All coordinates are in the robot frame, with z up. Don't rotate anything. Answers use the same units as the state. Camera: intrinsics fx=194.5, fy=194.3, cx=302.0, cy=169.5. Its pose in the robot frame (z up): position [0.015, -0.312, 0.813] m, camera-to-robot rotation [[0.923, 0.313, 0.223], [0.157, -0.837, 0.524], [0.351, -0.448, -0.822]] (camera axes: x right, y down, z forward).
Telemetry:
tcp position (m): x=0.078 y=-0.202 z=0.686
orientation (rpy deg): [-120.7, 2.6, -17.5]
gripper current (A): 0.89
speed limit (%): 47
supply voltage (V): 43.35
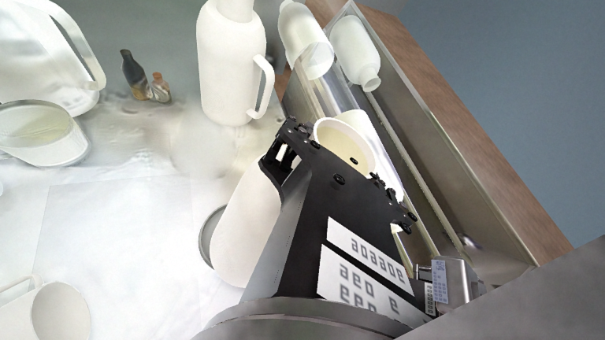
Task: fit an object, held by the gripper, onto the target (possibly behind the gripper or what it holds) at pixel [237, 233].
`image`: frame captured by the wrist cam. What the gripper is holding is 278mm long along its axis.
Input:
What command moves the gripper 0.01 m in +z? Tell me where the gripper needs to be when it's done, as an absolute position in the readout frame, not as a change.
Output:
x=0.078 y=-0.202 z=0.696
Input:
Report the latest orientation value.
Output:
[-120.7, 2.6, -17.5]
